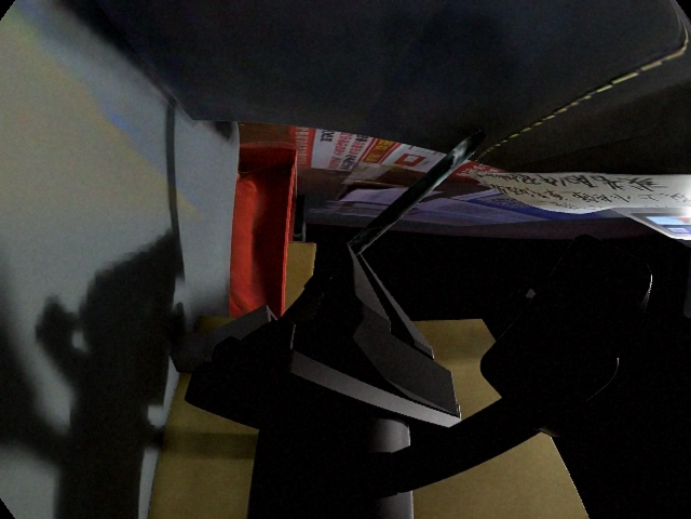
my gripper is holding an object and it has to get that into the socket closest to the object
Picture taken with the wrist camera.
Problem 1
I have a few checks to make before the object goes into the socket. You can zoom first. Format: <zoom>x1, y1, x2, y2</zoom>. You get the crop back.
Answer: <zoom>230, 240, 340, 350</zoom>
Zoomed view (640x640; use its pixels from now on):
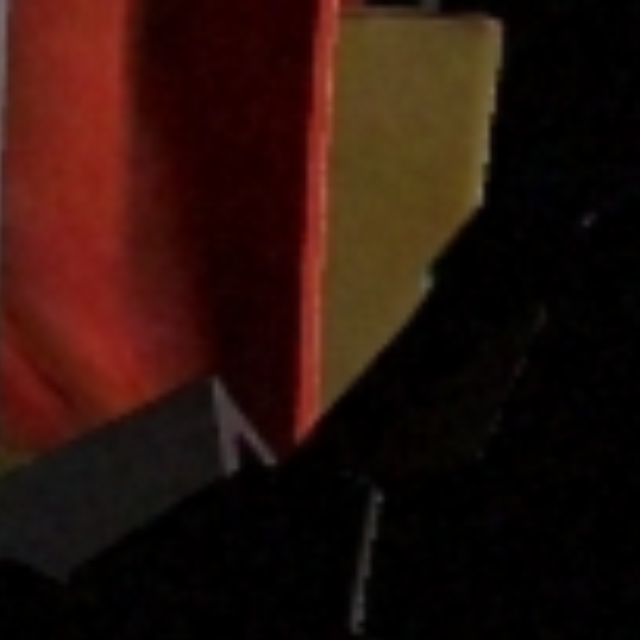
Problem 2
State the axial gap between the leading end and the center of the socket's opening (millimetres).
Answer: 26 mm
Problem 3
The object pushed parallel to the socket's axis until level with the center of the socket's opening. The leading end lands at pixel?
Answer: [237, 396]
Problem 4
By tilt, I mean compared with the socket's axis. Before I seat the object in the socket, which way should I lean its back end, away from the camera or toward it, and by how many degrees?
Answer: Away from the camera, by 24 degrees.
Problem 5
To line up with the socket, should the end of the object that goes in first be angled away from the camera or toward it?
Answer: toward
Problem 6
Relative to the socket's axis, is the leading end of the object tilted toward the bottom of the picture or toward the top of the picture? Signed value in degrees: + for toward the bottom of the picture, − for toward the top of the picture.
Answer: 12
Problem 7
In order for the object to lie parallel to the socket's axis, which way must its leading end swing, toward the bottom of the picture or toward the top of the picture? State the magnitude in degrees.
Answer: Up, 12°
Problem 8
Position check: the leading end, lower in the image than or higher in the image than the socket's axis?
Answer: Higher
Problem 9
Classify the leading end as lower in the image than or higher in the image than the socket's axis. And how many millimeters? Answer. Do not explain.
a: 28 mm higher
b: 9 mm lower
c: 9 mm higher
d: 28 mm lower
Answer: c
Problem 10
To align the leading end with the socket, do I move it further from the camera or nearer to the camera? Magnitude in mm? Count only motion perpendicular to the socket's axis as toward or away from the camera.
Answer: Unclear from this view: probably between 14 mm nearer and 2 mm nearer. I'd look again from closer, or from another side.
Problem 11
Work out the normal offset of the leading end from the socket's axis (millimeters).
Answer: 12 mm
